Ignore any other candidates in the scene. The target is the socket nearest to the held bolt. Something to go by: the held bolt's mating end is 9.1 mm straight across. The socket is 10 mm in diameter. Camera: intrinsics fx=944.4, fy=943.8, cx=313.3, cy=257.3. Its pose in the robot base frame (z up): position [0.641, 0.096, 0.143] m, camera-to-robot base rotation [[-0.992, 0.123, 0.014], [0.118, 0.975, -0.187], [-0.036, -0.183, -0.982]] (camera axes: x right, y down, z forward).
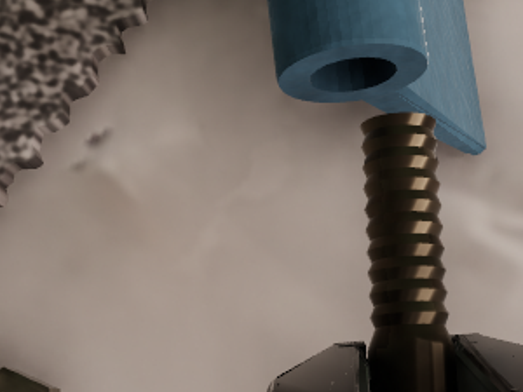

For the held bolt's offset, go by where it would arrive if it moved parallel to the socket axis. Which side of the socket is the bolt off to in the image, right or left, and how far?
Right, 4 mm
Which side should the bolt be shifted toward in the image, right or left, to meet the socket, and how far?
Left, 4 mm
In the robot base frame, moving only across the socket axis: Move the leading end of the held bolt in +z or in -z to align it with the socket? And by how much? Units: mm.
-z, 3 mm
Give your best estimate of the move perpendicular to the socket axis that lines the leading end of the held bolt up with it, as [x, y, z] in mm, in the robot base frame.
[4.0, 0.0, -2.8]
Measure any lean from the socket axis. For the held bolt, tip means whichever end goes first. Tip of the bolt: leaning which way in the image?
Right
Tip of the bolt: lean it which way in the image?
Left
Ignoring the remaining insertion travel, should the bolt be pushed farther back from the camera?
Yes.
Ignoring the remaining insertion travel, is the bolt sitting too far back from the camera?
No.
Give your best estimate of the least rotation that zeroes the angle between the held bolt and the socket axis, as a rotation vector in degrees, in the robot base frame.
[0, 0, 4]
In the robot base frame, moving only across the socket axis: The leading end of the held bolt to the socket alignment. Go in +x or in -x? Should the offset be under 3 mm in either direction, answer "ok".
+x
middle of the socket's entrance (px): [353, 75]
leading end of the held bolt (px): [398, 125]
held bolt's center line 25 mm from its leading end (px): [411, 353]
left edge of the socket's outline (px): [309, 82]
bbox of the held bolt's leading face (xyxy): [359, 112, 436, 136]
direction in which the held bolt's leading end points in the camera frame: [-0.04, -0.98, 0.18]
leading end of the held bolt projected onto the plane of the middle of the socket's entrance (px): [388, 61]
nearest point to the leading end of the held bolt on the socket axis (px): [361, 137]
